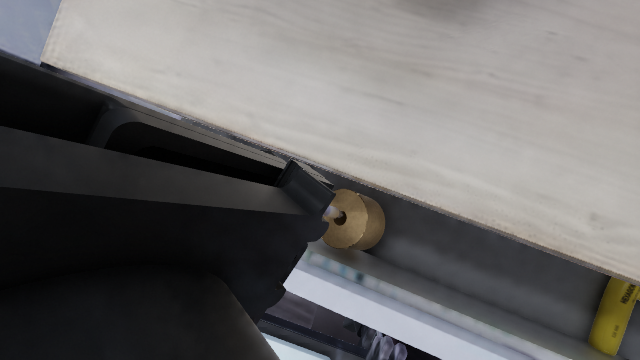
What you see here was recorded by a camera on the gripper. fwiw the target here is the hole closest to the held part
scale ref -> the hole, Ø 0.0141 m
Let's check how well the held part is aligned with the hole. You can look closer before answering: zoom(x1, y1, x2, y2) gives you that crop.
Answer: zoom(280, 160, 380, 260)
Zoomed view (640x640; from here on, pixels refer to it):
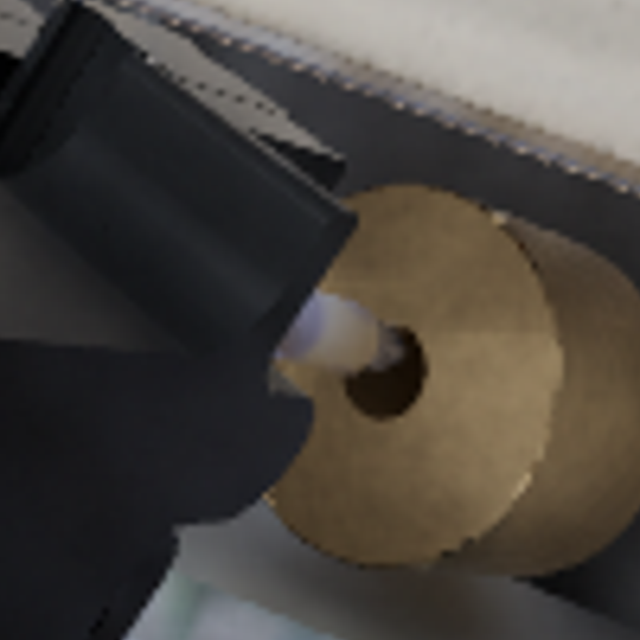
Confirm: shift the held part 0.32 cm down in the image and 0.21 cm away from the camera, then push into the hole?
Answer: Yes. It's already straight, so go ahead.
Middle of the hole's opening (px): [384, 370]
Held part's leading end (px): [400, 351]
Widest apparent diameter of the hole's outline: 99 px
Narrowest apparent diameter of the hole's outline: 83 px
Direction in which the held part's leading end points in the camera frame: [0.58, 0.24, 0.78]
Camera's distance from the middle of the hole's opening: 24.8 cm
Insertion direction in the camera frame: [0.59, 0.24, 0.77]
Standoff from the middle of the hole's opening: 0.04 cm
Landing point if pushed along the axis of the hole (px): [401, 352]
